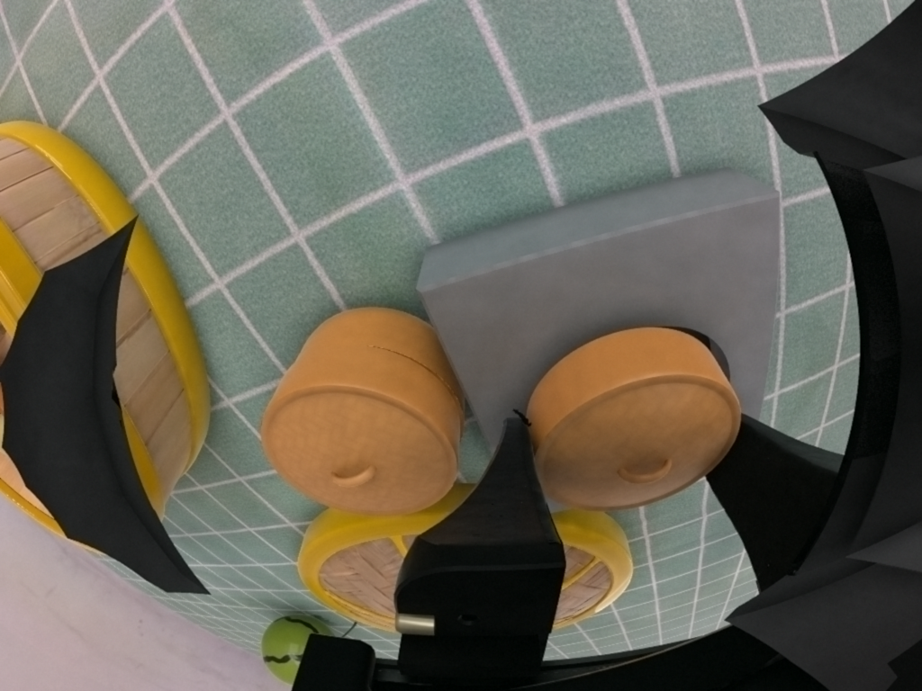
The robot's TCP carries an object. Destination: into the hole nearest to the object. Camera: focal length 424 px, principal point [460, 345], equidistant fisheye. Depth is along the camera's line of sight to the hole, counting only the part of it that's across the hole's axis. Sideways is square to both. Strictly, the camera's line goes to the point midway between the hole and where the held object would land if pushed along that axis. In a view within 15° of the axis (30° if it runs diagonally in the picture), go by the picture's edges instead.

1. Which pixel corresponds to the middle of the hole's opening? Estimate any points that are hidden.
[644, 408]
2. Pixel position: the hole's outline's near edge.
[616, 338]
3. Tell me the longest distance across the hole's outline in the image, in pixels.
190
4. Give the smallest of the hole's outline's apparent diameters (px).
129
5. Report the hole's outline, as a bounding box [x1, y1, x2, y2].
[550, 326, 730, 470]
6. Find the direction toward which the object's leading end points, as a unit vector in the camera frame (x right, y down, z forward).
[0.02, -0.62, 0.78]
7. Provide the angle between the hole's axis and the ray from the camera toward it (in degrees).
48.4
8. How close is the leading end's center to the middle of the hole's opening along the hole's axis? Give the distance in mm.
5 mm
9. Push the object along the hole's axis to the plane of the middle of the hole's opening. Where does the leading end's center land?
[621, 398]
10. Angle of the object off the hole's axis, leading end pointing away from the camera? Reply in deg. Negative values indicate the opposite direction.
-3.3
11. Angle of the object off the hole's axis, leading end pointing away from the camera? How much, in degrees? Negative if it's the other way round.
-3.3
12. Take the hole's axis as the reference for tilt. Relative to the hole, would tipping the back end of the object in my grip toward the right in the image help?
Yes
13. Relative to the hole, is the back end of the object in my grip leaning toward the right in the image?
No
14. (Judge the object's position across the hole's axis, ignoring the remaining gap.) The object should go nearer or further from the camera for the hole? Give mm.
Further, 9 mm.
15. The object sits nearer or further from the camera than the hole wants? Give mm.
Nearer, 9 mm.
